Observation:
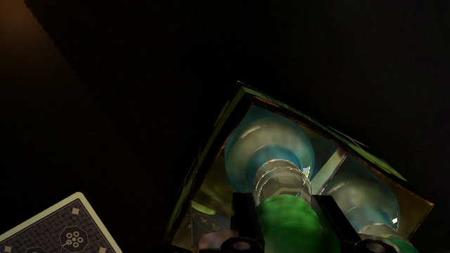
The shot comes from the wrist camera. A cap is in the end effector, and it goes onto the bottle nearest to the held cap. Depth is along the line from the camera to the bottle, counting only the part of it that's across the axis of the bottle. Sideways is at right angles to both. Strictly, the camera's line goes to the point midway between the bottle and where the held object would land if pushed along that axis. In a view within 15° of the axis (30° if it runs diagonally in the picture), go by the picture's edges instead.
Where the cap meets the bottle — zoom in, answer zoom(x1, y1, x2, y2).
zoom(200, 113, 340, 253)
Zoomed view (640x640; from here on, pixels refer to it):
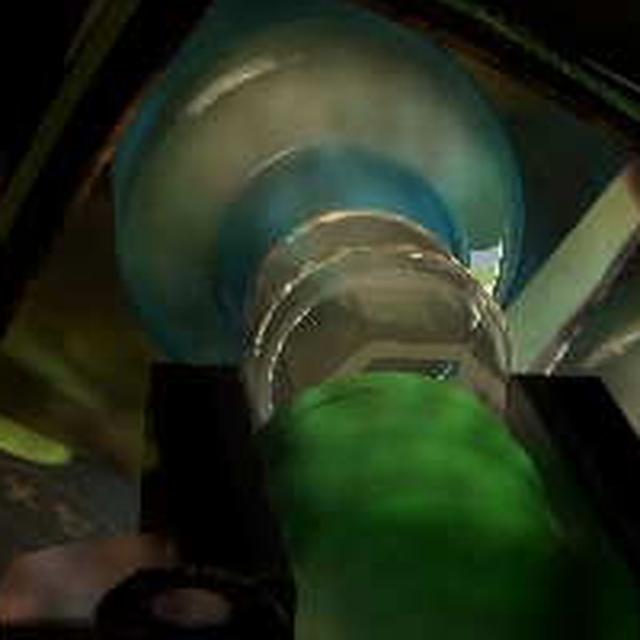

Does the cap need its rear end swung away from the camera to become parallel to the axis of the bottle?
no

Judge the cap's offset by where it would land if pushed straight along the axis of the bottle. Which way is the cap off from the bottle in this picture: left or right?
left

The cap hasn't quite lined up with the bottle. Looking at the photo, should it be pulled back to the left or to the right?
It should be pulled back to the right.

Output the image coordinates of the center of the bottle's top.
[408, 450]

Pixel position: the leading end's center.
[376, 511]

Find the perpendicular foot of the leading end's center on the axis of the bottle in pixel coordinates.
[427, 498]

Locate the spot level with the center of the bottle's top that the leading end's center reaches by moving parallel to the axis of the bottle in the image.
[360, 462]

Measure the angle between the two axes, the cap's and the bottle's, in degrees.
4.9°
